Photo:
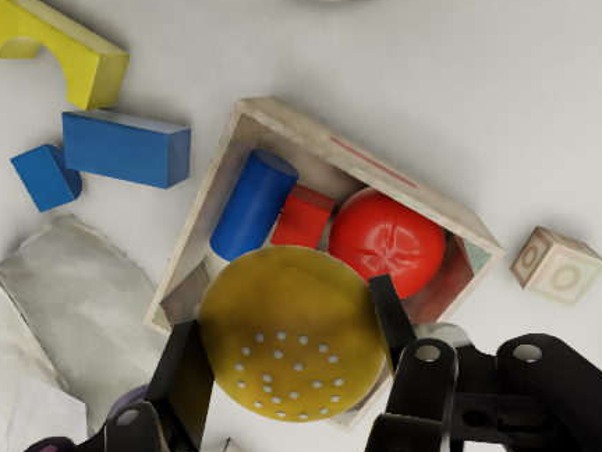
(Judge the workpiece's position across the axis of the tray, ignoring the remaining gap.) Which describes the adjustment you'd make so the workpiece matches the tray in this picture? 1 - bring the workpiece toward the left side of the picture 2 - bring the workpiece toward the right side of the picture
1
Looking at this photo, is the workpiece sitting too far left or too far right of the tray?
It's sitting too far right.
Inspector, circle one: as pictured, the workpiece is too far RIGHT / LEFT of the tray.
Right
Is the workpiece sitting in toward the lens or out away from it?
in
